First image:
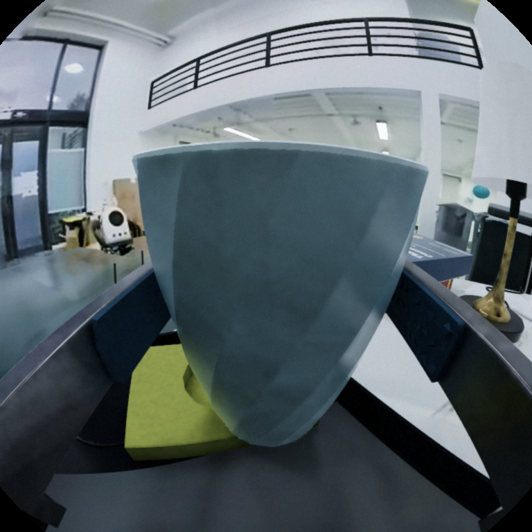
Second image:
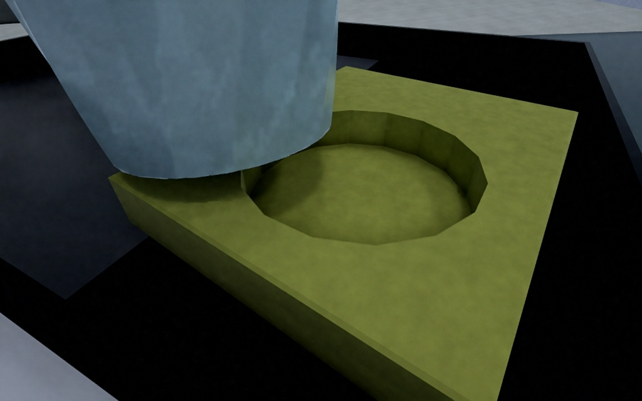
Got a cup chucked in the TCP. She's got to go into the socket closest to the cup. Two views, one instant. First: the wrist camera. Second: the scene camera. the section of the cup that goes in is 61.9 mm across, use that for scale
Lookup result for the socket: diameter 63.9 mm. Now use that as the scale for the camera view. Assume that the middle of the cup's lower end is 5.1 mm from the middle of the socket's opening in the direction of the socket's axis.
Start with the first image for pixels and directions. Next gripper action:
Tilt the cup's top 9° away from the camera, pivoting on its lower end. Shift the cup 24 mm left and 28 mm away from the camera. Then guide it straight in.
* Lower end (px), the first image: (269, 401)
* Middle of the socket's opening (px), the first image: (229, 375)
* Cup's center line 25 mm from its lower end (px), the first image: (270, 377)
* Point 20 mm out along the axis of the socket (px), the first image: (228, 353)
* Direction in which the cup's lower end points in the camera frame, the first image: [-0.02, 0.89, 0.45]
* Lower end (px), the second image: (227, 131)
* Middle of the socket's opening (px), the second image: (359, 158)
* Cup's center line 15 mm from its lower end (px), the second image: (213, 74)
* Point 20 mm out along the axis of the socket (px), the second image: (364, 84)
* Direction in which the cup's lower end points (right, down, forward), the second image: [0.09, 0.86, 0.51]
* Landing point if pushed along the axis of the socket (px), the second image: (230, 147)
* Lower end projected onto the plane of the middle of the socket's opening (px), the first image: (268, 406)
